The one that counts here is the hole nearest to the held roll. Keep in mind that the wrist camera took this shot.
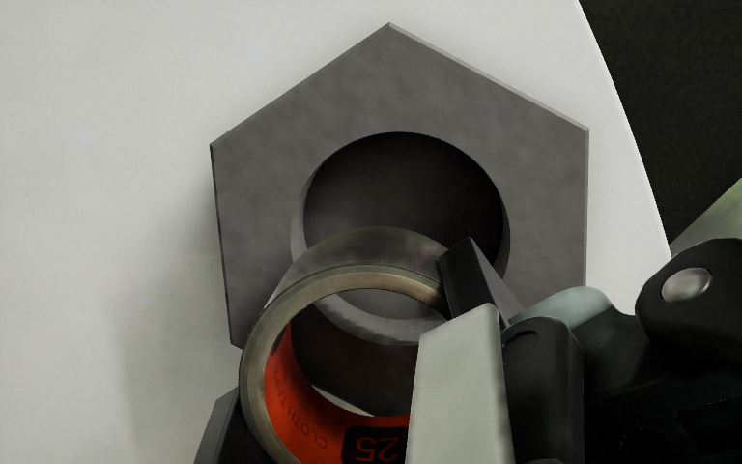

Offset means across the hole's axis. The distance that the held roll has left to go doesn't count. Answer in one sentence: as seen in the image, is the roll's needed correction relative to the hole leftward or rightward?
Its needed correction is rightward.
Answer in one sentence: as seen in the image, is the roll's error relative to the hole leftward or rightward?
Its error is leftward.
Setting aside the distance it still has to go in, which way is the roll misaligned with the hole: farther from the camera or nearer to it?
Farther
